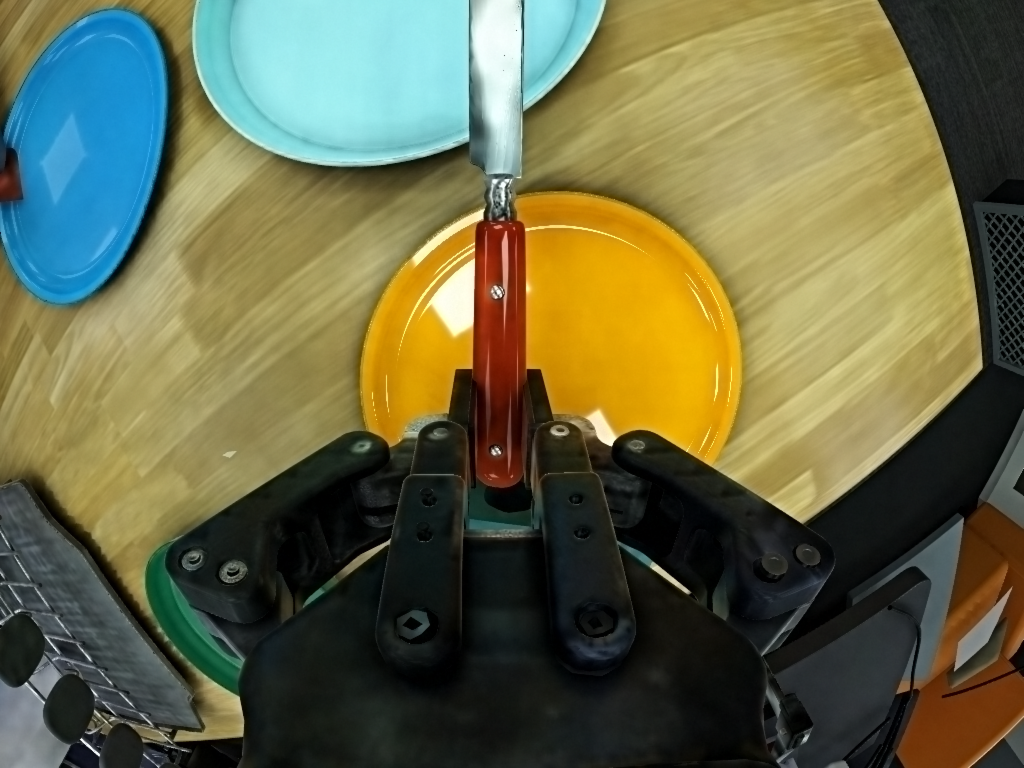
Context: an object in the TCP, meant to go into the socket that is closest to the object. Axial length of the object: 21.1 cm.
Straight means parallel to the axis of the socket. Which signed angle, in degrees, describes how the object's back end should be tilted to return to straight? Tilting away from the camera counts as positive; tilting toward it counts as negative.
-16°
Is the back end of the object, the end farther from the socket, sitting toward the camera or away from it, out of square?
Away from it
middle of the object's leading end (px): (499, 484)
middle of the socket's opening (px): (510, 495)
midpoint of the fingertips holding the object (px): (498, 394)
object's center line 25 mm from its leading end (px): (499, 418)
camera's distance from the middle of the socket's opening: 16.4 cm
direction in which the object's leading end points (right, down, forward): [-0.01, 0.94, 0.35]
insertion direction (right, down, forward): [-0.01, 0.81, 0.59]
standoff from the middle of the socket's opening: 6 mm
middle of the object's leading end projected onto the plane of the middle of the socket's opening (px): (499, 495)
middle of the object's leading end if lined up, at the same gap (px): (510, 484)
